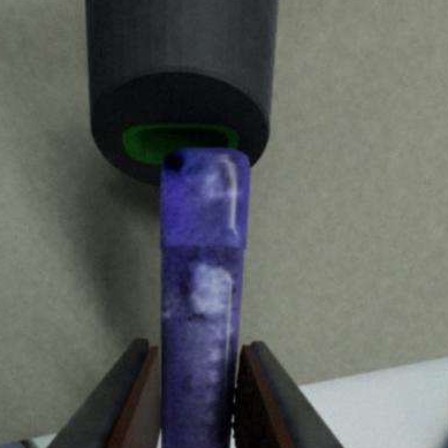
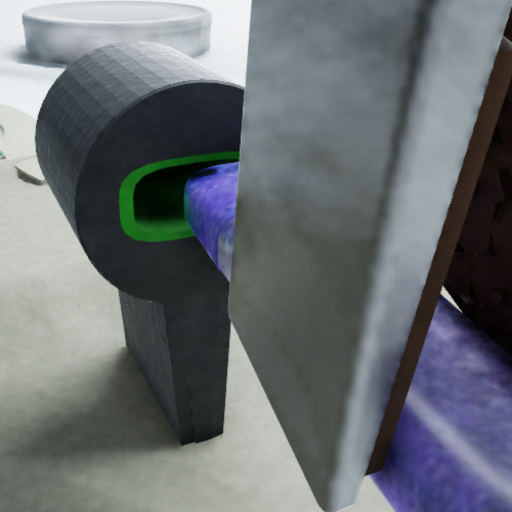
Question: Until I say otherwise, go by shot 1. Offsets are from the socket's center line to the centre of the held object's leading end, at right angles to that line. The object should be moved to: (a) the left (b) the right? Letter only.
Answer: a
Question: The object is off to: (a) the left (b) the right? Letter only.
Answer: b
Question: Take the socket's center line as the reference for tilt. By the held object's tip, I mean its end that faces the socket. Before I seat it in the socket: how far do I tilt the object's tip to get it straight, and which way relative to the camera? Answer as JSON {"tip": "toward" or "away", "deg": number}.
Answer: {"tip": "away", "deg": 5}
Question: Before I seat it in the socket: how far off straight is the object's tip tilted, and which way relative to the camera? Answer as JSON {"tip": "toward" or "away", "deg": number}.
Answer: {"tip": "toward", "deg": 5}
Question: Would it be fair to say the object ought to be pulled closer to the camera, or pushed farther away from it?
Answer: pushed
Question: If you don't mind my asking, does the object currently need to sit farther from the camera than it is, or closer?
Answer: farther
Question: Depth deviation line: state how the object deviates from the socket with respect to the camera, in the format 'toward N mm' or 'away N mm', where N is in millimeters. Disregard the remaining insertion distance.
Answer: toward 1.9 mm
